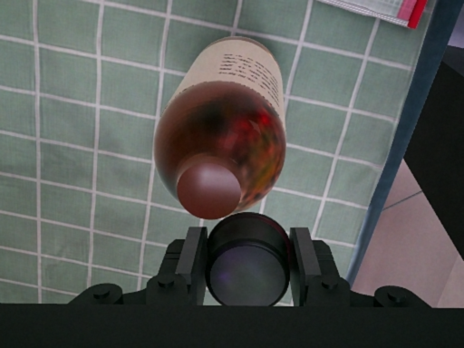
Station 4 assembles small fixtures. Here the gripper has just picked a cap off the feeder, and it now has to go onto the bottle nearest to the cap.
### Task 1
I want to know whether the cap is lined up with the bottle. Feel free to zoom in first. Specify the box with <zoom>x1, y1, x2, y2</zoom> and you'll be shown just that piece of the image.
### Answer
<zoom>110, 90, 360, 340</zoom>
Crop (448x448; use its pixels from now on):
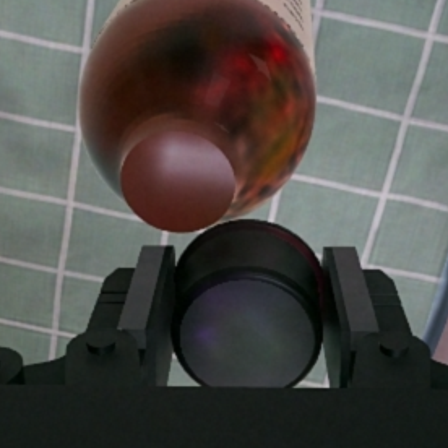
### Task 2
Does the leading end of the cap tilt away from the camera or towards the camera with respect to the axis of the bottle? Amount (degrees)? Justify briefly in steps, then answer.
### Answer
If it were straight, the cap would be seen about 36° from end-on
It's seen about 28° from end-on
Its back end leans 36 - 28 = 8° towards the camera, so its leading end points away from the camera
Final answer: away, 8°
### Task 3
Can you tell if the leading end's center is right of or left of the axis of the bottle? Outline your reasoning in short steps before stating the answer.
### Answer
Leading end at (248, 288), bottle at (177, 183)
Gap along the axis ≈ 13.9 mm
Pushed straight on, it lands at (251, 253)
Its miss has a component of 83.7 px right
Scale that way ≈ 4.33 px/mm
Offset = 83.7 / 4.33 = 19.3 mm
Final answer: right
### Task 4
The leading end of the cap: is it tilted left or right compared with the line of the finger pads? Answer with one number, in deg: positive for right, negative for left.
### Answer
1
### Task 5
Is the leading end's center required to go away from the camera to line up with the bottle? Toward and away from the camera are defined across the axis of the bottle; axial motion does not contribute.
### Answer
no
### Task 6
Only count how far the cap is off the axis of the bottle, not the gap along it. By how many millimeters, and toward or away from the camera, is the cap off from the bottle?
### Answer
15.4 mm away from the camera.
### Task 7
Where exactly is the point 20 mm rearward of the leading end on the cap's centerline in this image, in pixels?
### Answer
(246, 336)
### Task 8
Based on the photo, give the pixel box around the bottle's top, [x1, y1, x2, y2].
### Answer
[119, 131, 235, 233]
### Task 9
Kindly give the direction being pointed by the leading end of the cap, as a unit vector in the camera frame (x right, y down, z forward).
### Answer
[0.06, -0.33, 0.94]
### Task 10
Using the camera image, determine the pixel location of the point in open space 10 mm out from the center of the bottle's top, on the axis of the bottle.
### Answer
(172, 205)
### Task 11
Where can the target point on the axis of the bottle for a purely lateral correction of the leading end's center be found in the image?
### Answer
(169, 215)
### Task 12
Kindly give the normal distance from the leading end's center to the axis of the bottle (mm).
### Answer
24.7 mm
